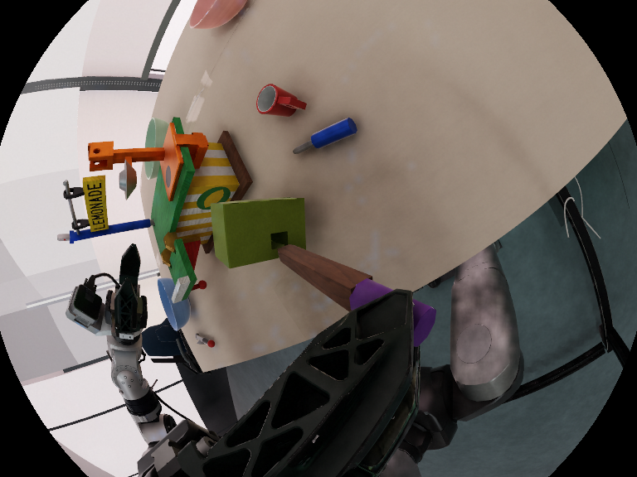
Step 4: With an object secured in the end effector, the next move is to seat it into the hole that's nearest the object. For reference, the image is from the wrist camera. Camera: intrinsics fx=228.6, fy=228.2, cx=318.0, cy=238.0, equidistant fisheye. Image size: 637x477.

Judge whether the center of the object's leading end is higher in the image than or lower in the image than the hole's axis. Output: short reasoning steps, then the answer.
Leading end at [283, 251], hole at [279, 240]
Gap along the axis ≈ 10.1 mm
Pushed straight in, it lands at [276, 248]
Its miss has a component of 8.6 px toward the bottom of the picture
Scale that way ≈ 1.44 px/mm
Offset = 8.6 / 1.44 = 6.0 mm
=> Lower
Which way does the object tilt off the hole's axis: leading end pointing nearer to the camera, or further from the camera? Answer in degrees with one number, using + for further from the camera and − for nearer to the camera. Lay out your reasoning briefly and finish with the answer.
Leading end at [283, 251]
50 mm back along its center line: [328, 276]
If it were straight, that would be at [336, 270]
The difference has a component of 5.4 px nearer to the camera
At about 1.44 px/mm, that's 5.4 / 1.44 = 3.8 mm
Its back end leans asin(3.8 / 50) = 4° that way, so its leading end points further from the camera
=> 4
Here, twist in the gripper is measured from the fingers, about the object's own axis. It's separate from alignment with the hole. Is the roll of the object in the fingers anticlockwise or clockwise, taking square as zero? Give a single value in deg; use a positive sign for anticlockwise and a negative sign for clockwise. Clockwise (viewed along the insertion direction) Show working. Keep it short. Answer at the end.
Across its leading end, its midline runs from [277, 253] to [290, 248]
Square in the fingers, that would run from [278, 255] to [289, 247]
So it's rolled about 14° clockwise
=> -14
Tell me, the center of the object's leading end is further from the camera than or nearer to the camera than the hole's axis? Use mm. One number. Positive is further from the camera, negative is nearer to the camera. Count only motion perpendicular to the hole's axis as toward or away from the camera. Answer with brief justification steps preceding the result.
Leading end at [283, 251], hole at [279, 240]
Gap along the axis ≈ 10.1 mm
Pushed straight in, it lands at [276, 248]
Its miss has a component of 0.3 px nearer to the camera
Scale that way ≈ 1.24 px/mm
Offset = 0.3 / 1.24 = 0.2 mm
=> -0.2
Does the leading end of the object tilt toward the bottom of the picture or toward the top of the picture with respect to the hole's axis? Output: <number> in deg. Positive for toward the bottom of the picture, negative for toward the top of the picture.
-5
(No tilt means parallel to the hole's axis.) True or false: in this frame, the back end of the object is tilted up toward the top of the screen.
False
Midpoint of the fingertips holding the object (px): [410, 311]
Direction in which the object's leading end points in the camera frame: [-0.55, -0.20, 0.81]
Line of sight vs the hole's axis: 31°
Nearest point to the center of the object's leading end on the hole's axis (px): [287, 242]
